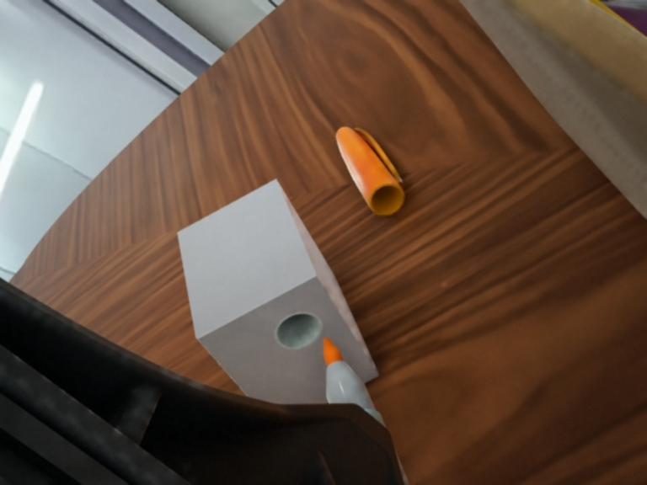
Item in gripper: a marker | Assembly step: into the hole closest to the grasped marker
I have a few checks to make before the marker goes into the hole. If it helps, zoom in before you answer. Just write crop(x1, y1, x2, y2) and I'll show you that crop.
crop(210, 270, 360, 420)
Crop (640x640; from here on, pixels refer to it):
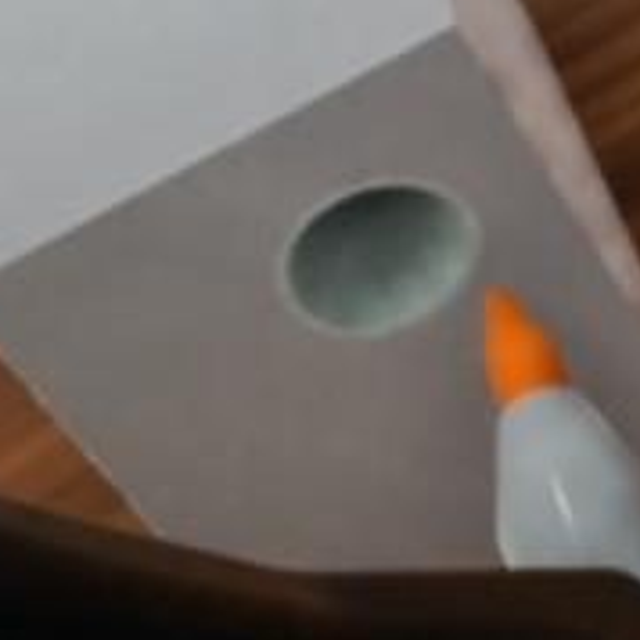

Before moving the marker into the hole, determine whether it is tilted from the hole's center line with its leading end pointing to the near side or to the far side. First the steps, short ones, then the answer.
If it were straight, the marker would be seen about 46° from end-on
It's seen about 59° from end-on
Its back end leans 59 - 46 = 13° to the far side, so its leading end points to the near side
Answer: Near side

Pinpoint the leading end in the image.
(493, 286)

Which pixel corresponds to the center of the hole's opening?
(379, 258)

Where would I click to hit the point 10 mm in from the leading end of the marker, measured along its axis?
(543, 421)

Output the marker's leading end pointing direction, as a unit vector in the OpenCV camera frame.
[-0.30, -0.72, 0.62]

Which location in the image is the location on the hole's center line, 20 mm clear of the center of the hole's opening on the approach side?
(461, 492)

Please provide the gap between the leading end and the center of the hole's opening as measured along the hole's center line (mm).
4.9

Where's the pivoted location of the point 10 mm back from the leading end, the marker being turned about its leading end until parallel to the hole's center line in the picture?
(538, 400)

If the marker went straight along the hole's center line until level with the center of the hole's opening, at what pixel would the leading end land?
(473, 233)
